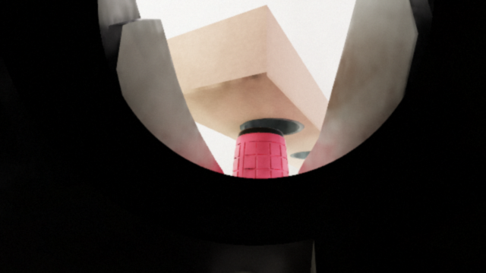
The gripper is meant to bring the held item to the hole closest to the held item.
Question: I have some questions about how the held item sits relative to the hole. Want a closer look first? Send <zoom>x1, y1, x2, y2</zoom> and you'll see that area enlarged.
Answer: <zoom>200, 40, 350, 190</zoom>
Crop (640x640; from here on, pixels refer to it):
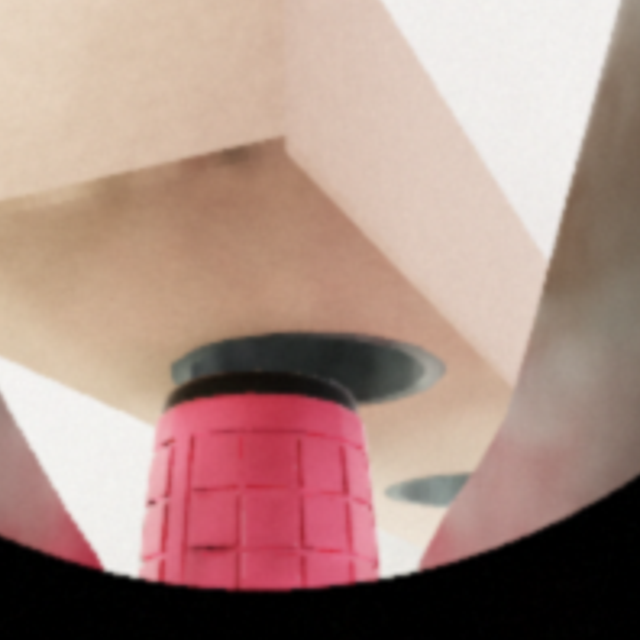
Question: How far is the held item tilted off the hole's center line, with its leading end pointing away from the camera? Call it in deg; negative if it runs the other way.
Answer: +1.4
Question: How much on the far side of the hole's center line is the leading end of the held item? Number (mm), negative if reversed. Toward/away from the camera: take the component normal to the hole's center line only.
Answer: -3.1
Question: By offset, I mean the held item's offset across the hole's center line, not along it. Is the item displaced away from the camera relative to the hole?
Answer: No
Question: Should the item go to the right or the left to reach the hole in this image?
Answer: The right
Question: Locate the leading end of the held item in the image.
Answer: [259, 386]
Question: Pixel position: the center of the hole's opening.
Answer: [305, 375]
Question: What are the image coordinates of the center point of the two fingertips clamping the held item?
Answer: [259, 607]
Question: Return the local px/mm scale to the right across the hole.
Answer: 10.5
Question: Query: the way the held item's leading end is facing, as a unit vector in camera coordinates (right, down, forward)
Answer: [0.02, -0.96, 0.28]
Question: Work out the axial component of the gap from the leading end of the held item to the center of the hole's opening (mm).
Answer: 2.1 mm
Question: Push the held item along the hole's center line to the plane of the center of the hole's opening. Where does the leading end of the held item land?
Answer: [259, 365]
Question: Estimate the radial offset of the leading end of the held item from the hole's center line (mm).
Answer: 5.4 mm
